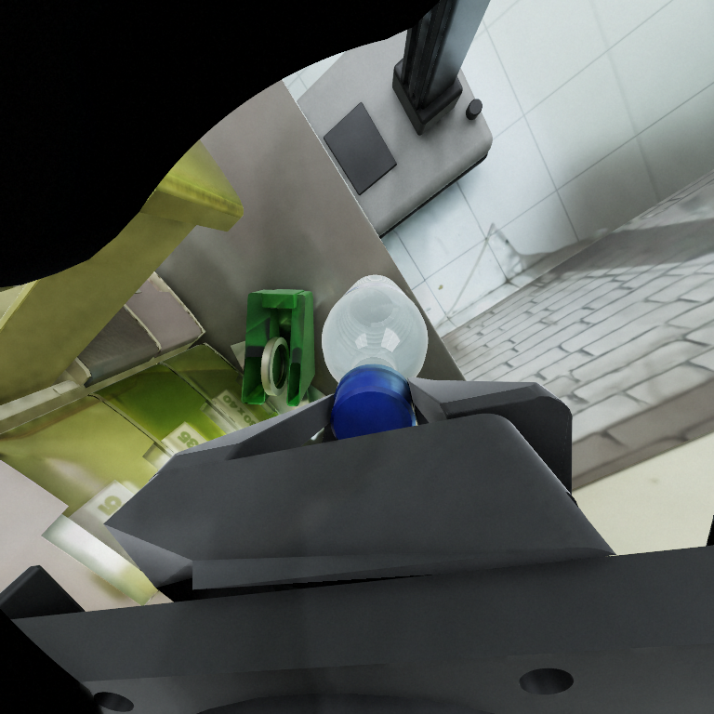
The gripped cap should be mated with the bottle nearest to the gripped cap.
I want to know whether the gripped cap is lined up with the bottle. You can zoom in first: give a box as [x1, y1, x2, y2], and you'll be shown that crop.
[290, 320, 430, 460]
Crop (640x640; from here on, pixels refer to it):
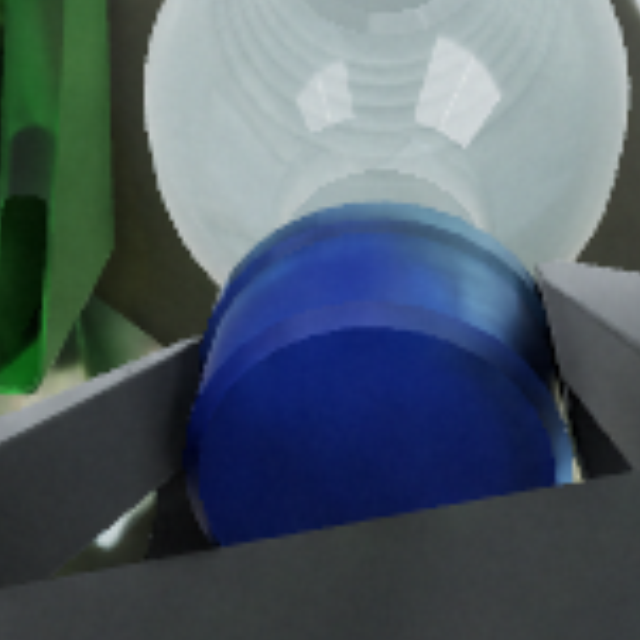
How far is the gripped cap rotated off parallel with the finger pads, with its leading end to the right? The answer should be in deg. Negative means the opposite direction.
1
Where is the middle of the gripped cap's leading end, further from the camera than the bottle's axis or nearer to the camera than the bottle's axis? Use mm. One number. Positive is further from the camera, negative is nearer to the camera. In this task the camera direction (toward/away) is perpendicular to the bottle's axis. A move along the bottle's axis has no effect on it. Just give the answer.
-3.1
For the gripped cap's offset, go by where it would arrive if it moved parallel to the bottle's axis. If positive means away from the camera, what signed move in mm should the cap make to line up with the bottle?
+3.1 mm
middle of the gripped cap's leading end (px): [380, 364]
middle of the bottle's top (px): [381, 269]
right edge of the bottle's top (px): [488, 270]
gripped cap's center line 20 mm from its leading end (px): [375, 485]
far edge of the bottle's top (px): [380, 363]
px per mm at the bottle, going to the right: 8.1
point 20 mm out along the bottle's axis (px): [380, 344]
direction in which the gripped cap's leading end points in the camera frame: [0.08, -0.37, 0.93]
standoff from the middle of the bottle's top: 30.1 mm
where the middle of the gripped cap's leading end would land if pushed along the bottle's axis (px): [381, 245]
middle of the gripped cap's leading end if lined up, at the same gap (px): [379, 391]
